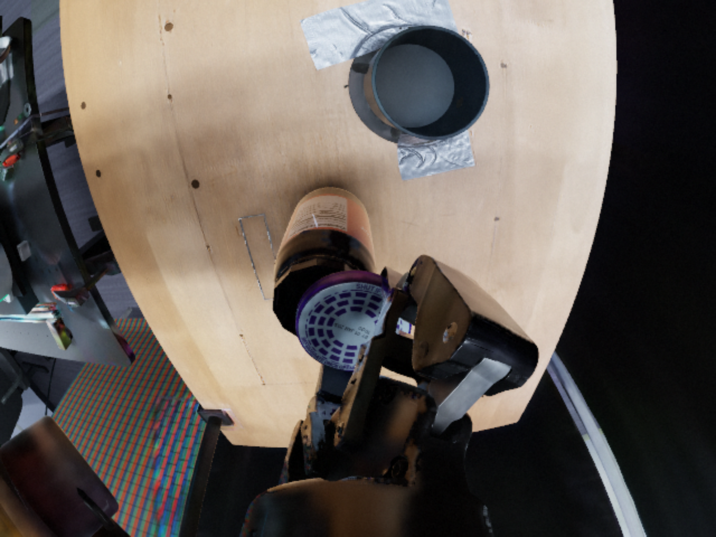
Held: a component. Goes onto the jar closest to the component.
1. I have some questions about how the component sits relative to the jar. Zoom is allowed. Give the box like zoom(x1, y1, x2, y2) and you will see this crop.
zoom(220, 140, 520, 440)
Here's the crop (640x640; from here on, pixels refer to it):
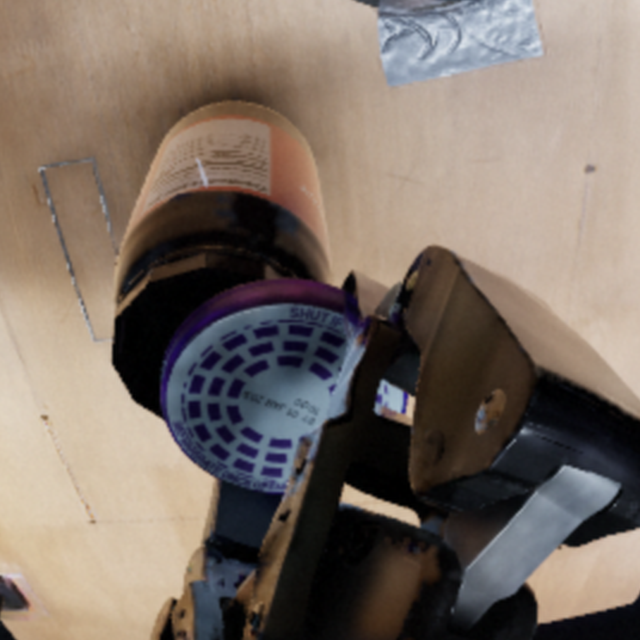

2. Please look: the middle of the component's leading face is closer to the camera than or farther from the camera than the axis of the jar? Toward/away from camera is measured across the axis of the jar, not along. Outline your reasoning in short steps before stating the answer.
Leading end at [284, 386], jar at [216, 360]
Gap along the axis ≈ 6.6 mm
Pushed straight on, it lands at [283, 371]
Its miss has a component of 7.8 px farther from the camera
Scale that way ≈ 2.75 px/mm
Offset = 7.8 / 2.75 = 2.8 mm
So: farther

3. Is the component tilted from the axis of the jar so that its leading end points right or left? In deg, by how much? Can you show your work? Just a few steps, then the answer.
Leading end at [284, 386]
10 mm back along its center line: [285, 409]
If it were straight, that would be at [284, 412]
The difference has a component of 0.1 px right
At about 3.83 px/mm, that's 0.1 / 3.83 = 0.0 mm
Its back end leans asin(0.0 / 10) = 0° that way
So: 0 degrees

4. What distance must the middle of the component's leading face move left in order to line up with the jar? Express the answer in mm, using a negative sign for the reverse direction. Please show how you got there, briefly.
Leading end at [284, 386], jar at [216, 360]
Gap along the axis ≈ 6.6 mm
Pushed straight on, it lands at [283, 371]
Its miss has a component of 68.0 px right
Scale that way ≈ 3.58 px/mm
Offset = 68.0 / 3.58 = 19.0 mm
So: 19.0

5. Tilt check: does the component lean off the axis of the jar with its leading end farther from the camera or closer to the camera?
farther

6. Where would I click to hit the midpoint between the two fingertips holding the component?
[314, 377]

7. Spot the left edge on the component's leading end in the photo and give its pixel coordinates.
[161, 381]

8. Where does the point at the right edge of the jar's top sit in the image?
[324, 364]

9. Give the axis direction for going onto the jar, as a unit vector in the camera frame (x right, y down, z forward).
[-0.03, -0.53, 0.85]

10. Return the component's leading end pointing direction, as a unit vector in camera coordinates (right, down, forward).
[-0.04, -0.44, 0.90]

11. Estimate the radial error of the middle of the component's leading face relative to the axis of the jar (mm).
19.2
